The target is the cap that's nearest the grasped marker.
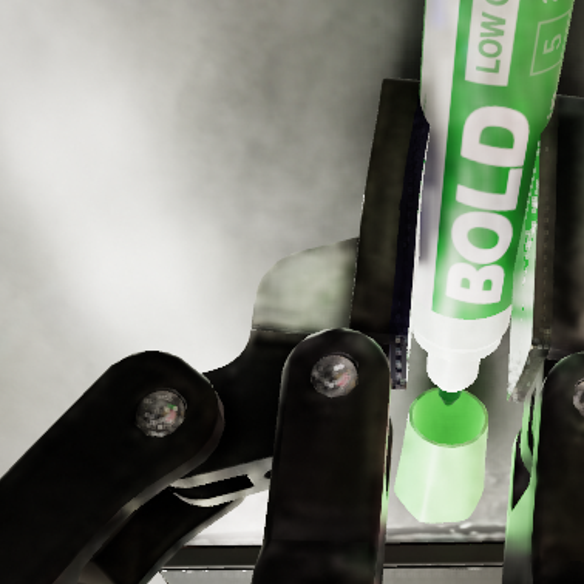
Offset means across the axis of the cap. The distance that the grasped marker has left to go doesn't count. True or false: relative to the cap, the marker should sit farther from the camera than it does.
False

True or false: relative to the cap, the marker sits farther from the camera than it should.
True

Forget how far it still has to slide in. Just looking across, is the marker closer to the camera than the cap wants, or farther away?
farther away
